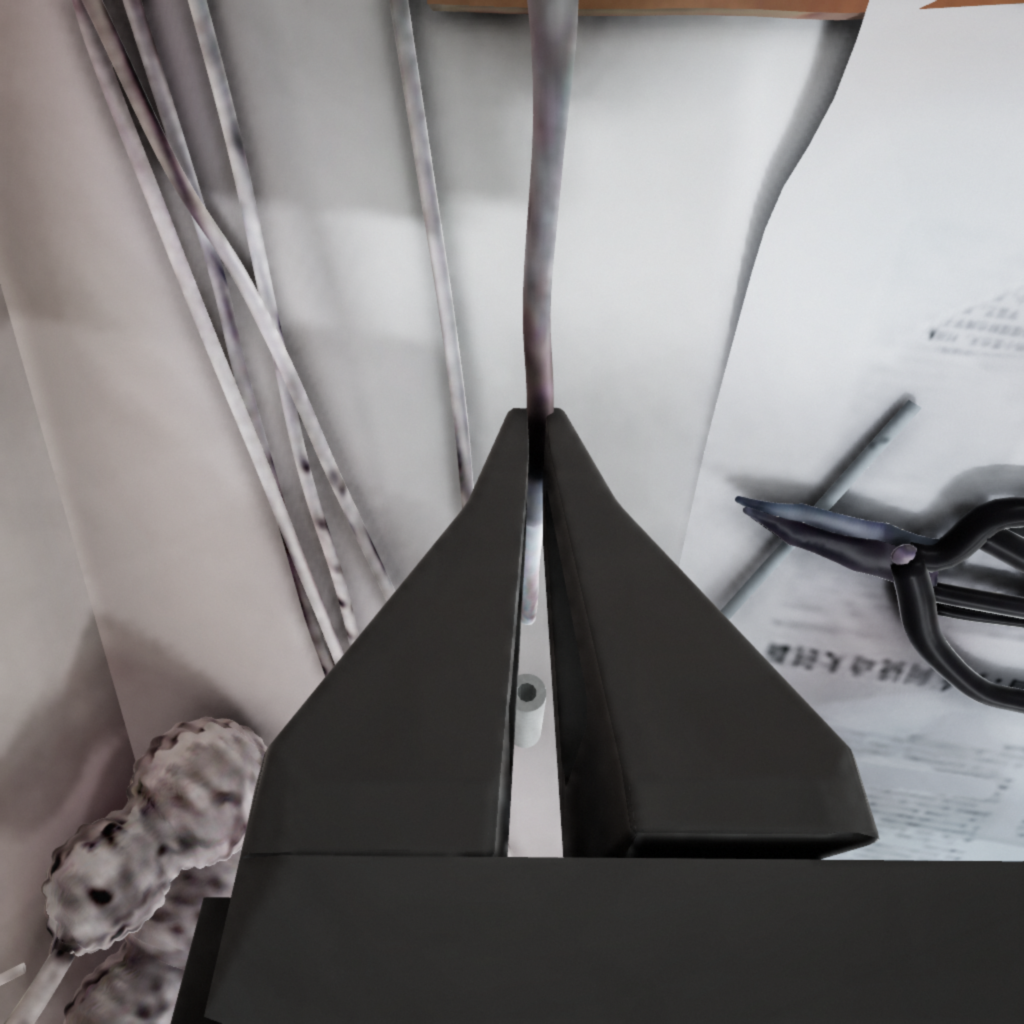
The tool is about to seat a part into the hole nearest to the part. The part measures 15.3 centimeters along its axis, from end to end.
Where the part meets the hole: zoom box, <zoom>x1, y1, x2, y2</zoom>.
<zoom>450, 540, 630, 720</zoom>
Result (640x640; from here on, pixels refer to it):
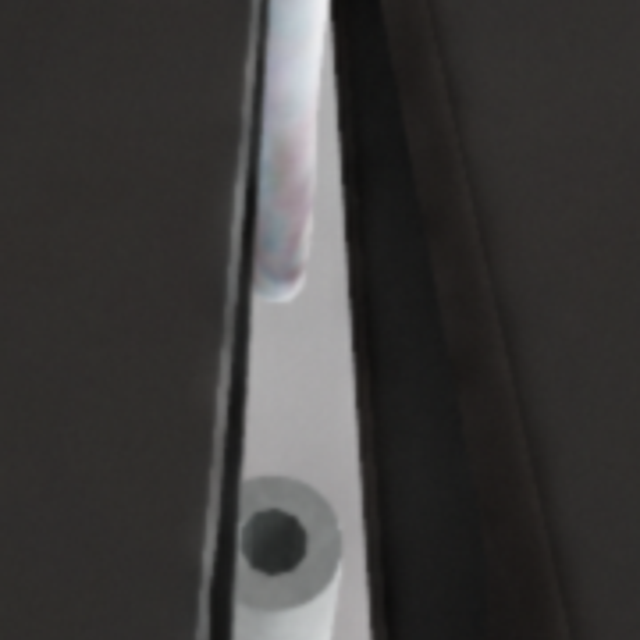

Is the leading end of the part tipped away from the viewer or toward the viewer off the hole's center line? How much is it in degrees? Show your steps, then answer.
If it were straight, the part would be seen about 26° from end-on
It's seen about 26° from end-on
Its rear end leans 26 - 26 = 0°
Final answer: 0 degrees

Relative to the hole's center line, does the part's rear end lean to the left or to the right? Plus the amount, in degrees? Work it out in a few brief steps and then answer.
Leading end at [276, 276]
30 mm back along its center line: [280, 84]
If it were straight, that would be at [286, 88]
The difference has a component of 5.8 px to the left
At about 14.34 px/mm, that's 5.8 / 14.34 = 0.4 mm
Its rear end leans asin(0.4 / 30) = 1° that way, so its leading end points to the right
Final answer: Left, 1 degree

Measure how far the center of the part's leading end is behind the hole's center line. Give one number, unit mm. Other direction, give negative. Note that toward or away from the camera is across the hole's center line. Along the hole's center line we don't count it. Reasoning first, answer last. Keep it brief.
Leading end at [276, 276], hole at [273, 541]
Gap along the axis ≈ 37.0 mm
Pushed straight in, it lands at [266, 446]
Its miss has a component of 94.5 px away from the viewer
Scale that way ≈ 10.36 px/mm
Offset = 94.5 / 10.36 = 9.1 mm
Final answer: 9.1
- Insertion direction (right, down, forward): [0.00, 0.58, 0.81]
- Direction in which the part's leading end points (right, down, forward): [0.01, 0.59, 0.81]
